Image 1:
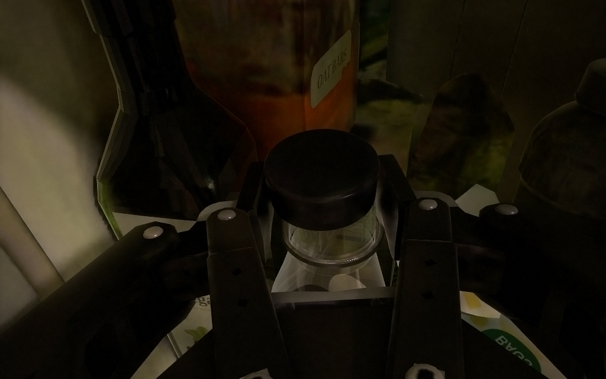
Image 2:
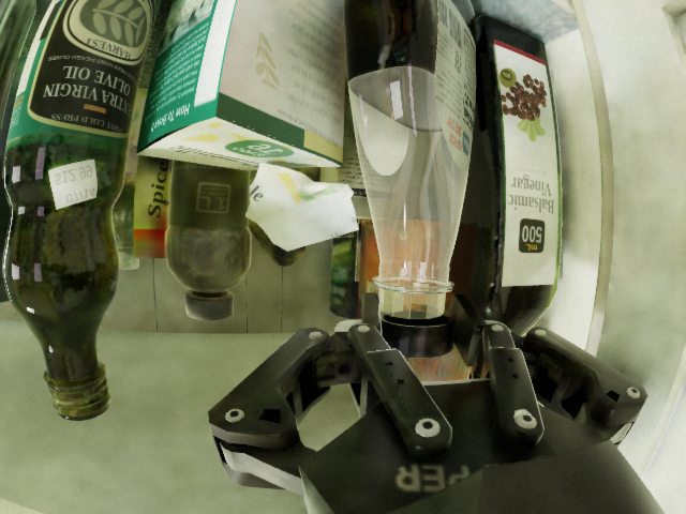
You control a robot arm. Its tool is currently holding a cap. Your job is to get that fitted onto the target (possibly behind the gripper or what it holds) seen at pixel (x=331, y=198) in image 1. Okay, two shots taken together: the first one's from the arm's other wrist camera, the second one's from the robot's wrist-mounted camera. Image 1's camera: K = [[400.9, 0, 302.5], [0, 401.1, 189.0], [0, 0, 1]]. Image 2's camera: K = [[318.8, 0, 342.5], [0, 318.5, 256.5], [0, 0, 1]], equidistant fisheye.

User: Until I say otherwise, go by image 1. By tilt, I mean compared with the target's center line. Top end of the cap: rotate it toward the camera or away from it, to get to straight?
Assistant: Away
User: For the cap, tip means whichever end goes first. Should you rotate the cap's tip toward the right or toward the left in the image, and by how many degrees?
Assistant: Toward the left, 2.2°
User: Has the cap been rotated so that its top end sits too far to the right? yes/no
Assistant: no
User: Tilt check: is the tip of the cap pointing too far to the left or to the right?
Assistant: right
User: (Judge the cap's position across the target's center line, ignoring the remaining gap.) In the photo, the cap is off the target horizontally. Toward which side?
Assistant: The left side
